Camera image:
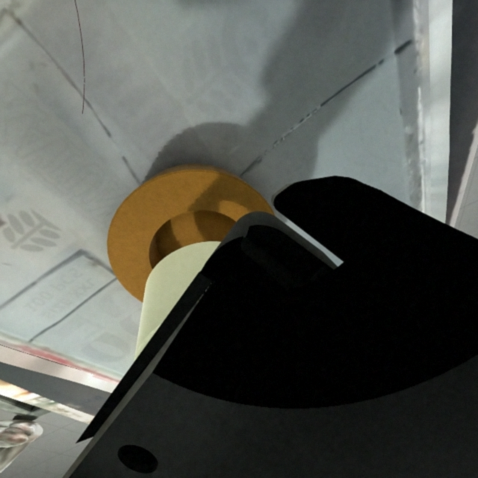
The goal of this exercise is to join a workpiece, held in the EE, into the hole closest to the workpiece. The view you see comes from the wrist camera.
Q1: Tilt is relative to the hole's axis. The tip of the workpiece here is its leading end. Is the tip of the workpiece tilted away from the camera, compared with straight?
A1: No
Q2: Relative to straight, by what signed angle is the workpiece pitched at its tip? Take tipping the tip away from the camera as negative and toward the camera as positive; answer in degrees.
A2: +5°
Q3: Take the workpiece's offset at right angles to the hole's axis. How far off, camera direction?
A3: 10.6 mm too far from the camera.
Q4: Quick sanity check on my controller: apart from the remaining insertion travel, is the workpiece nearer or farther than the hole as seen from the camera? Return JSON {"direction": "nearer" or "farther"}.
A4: {"direction": "farther"}
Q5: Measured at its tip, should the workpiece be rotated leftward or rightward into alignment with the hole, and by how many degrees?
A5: Rightward, 6°
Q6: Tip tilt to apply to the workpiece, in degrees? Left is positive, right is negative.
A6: -6°
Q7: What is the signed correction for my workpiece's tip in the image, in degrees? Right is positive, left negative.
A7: 6°
